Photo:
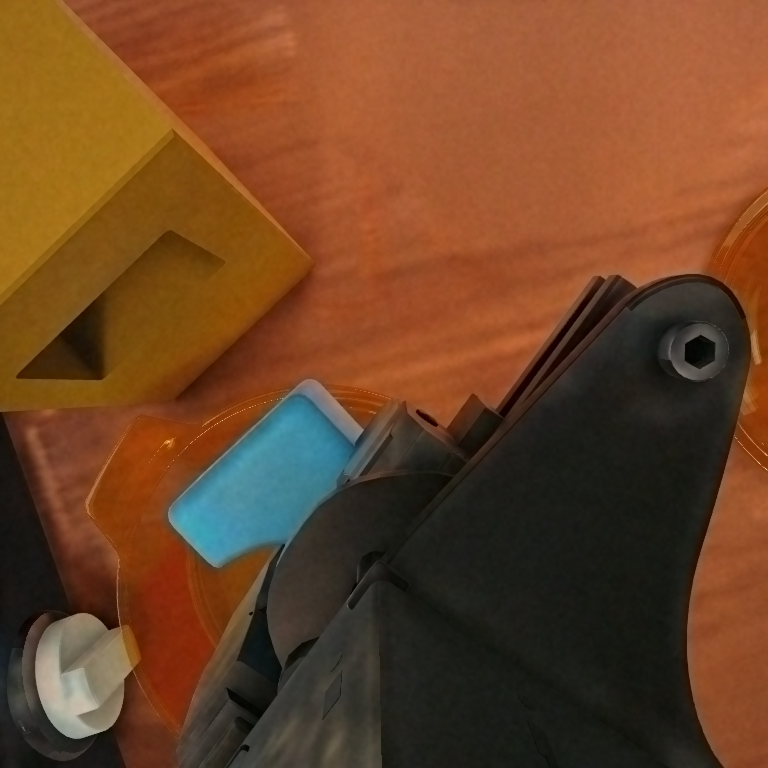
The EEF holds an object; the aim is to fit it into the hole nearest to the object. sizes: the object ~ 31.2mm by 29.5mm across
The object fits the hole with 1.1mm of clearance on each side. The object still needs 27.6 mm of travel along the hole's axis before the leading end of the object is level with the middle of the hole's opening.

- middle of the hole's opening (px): x=131, y=313
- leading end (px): x=242, y=437
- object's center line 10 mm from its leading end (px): x=280, y=477
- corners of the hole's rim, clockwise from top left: x=12, y=378, x=168, y=228, x=226, y=261, x=102, y=380
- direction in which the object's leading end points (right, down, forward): [-0.68, -0.73, -0.08]
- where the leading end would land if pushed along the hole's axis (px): x=142, y=326
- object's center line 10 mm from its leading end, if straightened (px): x=279, y=478

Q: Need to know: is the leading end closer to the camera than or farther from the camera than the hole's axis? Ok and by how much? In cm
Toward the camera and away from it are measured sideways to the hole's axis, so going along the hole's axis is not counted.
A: 0.9 cm farther

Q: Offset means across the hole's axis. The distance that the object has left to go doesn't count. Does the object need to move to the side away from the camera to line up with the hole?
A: No

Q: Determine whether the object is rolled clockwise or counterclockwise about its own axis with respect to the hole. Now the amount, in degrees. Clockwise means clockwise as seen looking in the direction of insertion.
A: 0°

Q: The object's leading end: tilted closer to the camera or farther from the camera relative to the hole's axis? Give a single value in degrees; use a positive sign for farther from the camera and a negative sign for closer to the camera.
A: -8

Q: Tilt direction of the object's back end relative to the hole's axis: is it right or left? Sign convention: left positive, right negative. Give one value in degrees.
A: -2
